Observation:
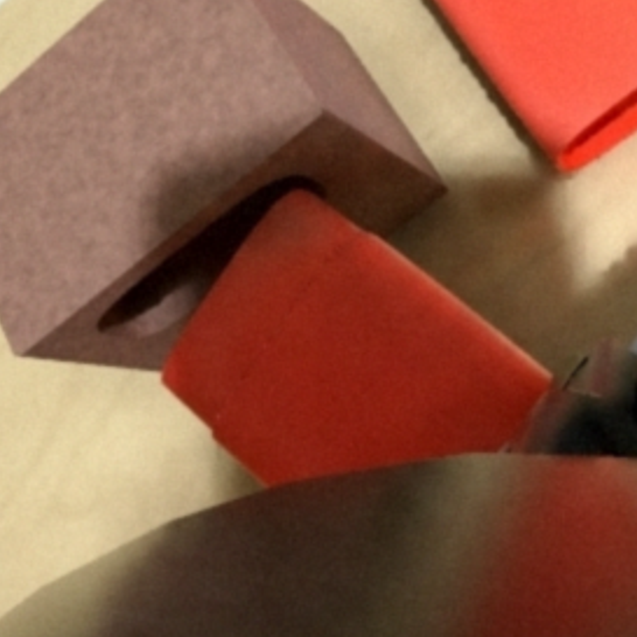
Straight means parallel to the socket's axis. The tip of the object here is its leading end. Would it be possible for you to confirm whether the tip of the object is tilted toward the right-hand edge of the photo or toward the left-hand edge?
It is tilted toward the left-hand edge.

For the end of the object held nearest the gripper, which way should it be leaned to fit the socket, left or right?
left

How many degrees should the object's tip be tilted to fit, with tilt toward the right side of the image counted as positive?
18.5°

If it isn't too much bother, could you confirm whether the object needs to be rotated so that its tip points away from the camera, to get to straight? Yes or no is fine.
No

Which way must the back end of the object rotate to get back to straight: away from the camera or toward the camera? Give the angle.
Away from the camera, 3.3°

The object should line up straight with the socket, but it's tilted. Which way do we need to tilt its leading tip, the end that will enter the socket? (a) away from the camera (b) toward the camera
b

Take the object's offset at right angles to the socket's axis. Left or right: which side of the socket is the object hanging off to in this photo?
right

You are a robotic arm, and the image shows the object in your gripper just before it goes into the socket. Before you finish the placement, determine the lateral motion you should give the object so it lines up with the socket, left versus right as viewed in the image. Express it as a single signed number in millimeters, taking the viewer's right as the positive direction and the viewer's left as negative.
-1.5 mm
